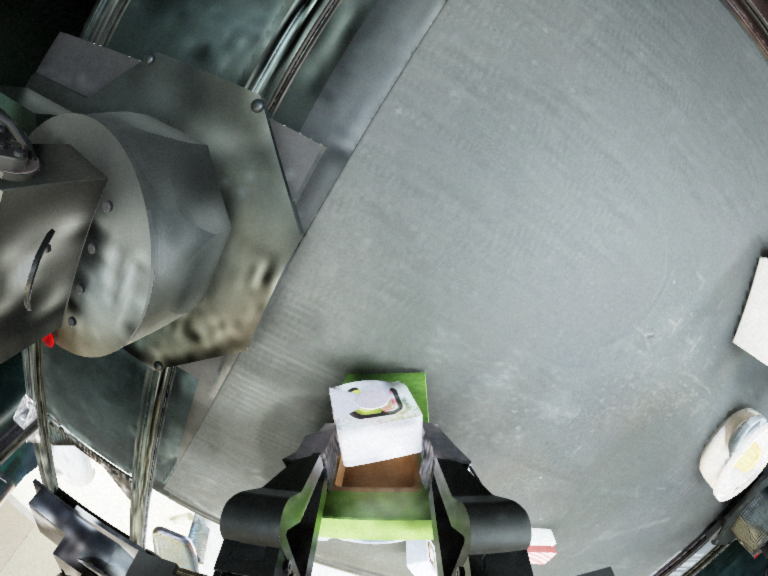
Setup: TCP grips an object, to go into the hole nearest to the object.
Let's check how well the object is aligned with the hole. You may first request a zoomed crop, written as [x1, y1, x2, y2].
[310, 370, 450, 510]
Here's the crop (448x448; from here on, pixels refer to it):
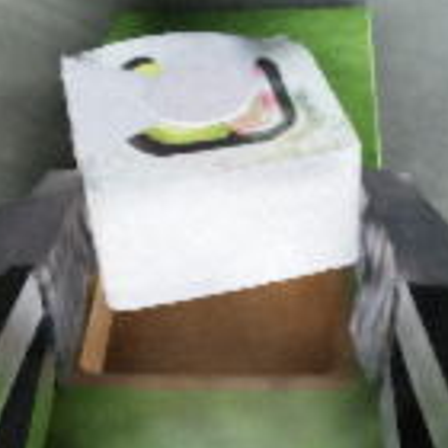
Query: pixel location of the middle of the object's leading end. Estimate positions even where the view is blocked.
(209, 208)
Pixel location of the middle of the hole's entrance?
(215, 285)
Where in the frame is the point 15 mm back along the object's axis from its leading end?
(202, 133)
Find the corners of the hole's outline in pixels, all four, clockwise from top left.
(115, 205), (333, 204), (335, 375), (78, 371)
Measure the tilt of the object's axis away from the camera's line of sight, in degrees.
49.7
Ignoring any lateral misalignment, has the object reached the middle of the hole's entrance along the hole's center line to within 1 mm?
No
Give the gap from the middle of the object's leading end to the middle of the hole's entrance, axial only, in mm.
16.7
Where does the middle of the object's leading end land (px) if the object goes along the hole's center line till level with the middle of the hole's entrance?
(216, 284)
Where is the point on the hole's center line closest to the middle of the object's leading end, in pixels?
(207, 209)
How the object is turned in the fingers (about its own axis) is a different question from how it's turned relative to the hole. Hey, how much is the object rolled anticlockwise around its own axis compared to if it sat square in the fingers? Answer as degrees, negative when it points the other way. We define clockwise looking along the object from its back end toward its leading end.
14.0
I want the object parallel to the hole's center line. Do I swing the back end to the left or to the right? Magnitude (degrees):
0.1° left
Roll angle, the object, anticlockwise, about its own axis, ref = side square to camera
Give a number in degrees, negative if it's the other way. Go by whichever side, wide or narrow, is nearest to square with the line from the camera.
9.1
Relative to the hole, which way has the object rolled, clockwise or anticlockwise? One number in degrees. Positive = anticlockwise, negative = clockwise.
17.0
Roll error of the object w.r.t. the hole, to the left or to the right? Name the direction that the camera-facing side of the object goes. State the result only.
Right
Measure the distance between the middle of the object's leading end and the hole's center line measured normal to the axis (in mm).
0.3
